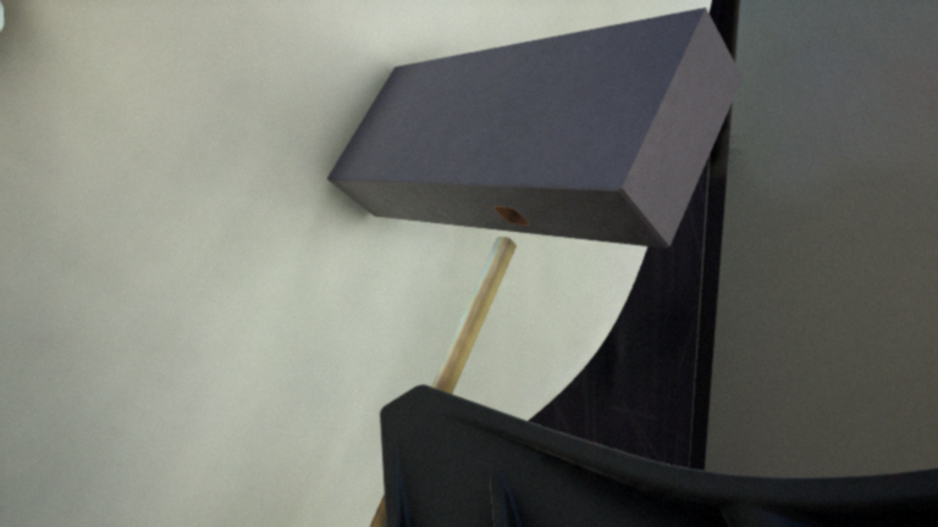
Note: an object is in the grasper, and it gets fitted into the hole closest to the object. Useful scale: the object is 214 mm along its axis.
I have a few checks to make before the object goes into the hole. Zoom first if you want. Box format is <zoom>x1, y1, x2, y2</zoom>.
<zoom>430, 170, 570, 310</zoom>
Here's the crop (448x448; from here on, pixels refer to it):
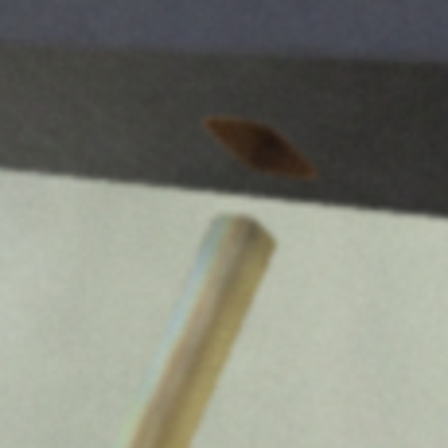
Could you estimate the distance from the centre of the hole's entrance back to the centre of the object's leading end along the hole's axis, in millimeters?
5.6
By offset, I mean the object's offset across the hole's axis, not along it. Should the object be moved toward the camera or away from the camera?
toward the camera
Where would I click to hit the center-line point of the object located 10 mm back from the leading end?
[195, 343]
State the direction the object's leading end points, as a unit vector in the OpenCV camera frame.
[0.39, -0.86, 0.33]
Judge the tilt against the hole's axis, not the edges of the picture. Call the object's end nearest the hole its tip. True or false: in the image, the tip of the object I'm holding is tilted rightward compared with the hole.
False
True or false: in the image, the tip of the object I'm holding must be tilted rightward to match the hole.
True
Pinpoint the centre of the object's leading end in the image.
[246, 228]
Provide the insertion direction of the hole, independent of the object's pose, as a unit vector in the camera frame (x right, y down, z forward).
[0.45, -0.86, 0.26]
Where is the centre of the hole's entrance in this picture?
[260, 147]
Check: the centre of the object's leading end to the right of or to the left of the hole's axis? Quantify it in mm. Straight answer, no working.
1.8 mm right
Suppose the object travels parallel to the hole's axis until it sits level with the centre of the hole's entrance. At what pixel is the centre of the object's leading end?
[277, 166]
